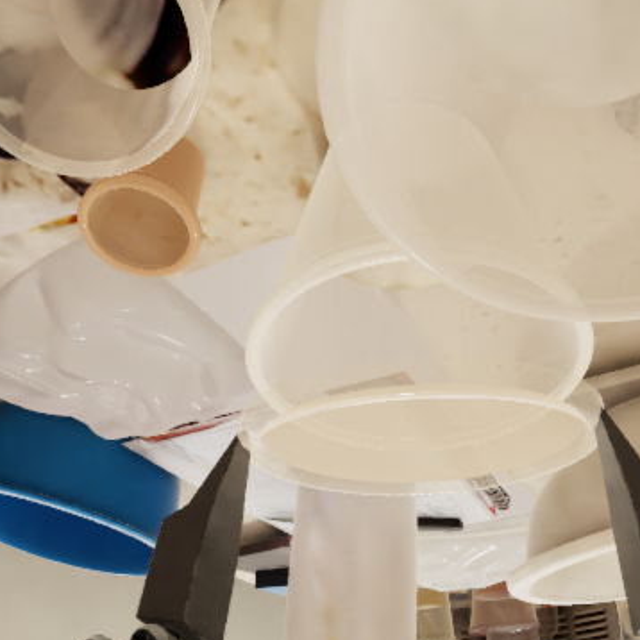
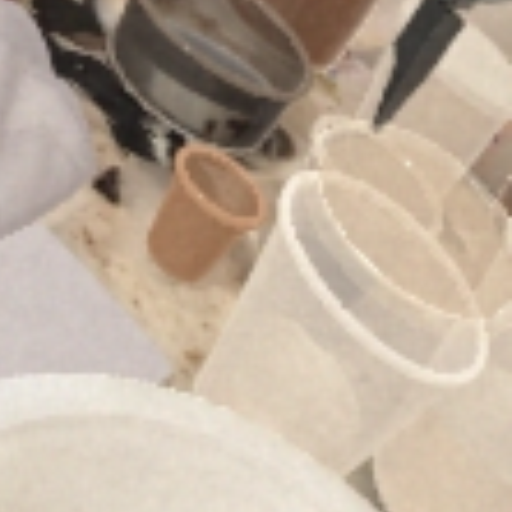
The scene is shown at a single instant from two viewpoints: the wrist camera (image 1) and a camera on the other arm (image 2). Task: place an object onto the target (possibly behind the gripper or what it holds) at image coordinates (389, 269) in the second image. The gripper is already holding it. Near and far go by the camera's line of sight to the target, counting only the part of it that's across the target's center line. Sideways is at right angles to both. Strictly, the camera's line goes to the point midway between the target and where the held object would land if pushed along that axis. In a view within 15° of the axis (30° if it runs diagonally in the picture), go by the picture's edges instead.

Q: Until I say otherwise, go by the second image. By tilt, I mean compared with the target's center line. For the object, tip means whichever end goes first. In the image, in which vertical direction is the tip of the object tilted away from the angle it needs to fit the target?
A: Down

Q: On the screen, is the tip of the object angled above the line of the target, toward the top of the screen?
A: No

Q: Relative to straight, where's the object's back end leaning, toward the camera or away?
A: It's leaning toward the camera.

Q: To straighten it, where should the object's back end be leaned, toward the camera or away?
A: It should be leaned away from the camera.

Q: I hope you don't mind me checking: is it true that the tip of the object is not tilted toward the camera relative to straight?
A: Yes
